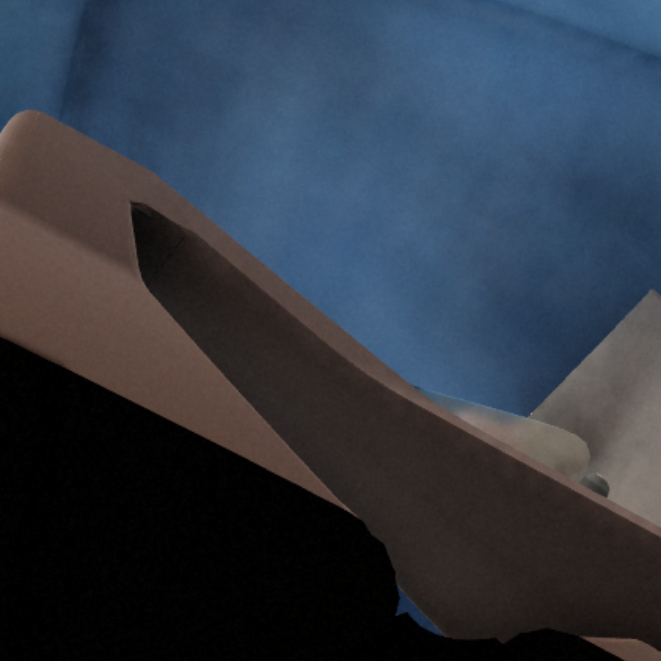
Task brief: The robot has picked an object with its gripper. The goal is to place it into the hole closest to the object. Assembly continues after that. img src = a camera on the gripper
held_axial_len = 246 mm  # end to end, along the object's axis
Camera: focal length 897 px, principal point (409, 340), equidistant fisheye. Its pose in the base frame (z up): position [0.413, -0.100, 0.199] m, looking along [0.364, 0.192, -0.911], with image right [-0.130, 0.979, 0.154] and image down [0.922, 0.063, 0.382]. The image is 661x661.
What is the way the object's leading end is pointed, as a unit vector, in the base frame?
[0.45, 0.69, -0.57]
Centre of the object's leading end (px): (570, 474)
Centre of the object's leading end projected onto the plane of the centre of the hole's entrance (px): (572, 475)
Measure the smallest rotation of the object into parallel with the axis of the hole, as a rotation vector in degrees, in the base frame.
[4, -7, -5]
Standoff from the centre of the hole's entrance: 1 mm
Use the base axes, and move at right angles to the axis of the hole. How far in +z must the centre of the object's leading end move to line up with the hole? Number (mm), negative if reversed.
5
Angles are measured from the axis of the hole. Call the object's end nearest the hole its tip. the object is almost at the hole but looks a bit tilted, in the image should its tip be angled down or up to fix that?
its tip should be angled down.
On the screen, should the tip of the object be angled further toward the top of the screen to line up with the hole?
No
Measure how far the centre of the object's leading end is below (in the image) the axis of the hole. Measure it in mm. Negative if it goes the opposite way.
-6
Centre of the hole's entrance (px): (571, 511)
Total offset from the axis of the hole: 7 mm
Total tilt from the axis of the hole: 9 deg
